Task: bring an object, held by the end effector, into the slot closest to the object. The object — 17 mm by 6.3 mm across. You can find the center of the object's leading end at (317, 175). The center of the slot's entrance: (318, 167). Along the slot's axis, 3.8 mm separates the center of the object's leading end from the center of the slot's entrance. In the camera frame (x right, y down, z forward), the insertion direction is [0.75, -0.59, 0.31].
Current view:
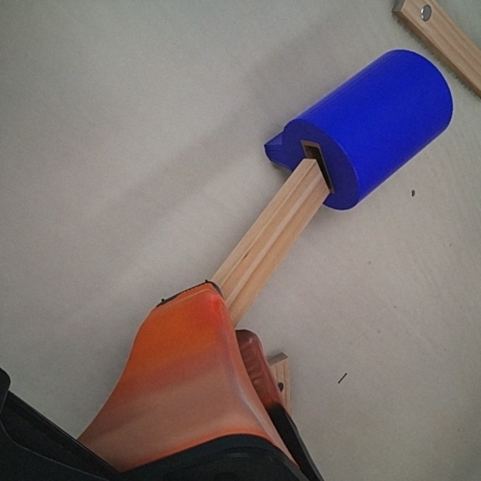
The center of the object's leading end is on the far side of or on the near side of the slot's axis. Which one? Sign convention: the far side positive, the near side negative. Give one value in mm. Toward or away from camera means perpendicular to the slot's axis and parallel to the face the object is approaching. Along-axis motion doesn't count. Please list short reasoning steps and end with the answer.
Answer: Leading end at (317, 175), slot at (318, 167)
Gap along the axis ≈ 3.8 mm
Pushed straight in, it lands at (323, 170)
Its miss has a component of 2.8 px to the near side
Scale that way ≈ 1.3 px/mm
Offset = 2.8 / 1.3 = 2.2 mm
Final answer: -2.2
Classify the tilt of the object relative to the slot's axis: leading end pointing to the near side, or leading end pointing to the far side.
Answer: far side
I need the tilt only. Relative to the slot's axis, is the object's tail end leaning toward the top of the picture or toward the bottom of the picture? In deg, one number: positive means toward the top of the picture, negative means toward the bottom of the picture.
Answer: -13
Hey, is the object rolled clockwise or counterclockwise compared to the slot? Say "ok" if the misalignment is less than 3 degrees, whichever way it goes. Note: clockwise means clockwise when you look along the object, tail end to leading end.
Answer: ok
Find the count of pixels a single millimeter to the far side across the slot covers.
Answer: 1.3
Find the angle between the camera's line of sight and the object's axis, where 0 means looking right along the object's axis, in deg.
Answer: 53 degrees
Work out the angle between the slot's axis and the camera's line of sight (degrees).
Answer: 60 degrees
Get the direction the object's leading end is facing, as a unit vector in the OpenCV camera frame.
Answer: [0.55, -0.72, 0.43]
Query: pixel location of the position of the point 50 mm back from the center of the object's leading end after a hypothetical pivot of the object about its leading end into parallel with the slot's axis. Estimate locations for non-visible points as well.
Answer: (220, 251)
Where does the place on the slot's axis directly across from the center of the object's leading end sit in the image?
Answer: (311, 172)
